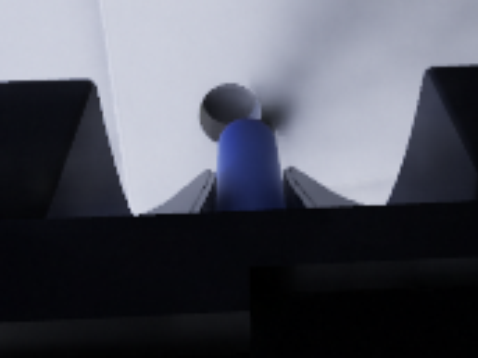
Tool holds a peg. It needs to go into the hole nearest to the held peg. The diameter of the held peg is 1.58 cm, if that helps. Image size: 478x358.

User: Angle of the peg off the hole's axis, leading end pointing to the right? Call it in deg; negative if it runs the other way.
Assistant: +1
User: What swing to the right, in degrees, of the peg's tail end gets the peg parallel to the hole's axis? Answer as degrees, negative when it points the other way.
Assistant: +1
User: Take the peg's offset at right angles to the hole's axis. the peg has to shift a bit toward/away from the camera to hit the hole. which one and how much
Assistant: toward, 6.0 mm
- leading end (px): [247, 147]
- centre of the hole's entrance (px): [229, 114]
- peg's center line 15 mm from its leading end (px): [248, 175]
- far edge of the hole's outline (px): [231, 145]
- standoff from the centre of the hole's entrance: 7.1 mm
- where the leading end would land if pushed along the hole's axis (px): [246, 135]
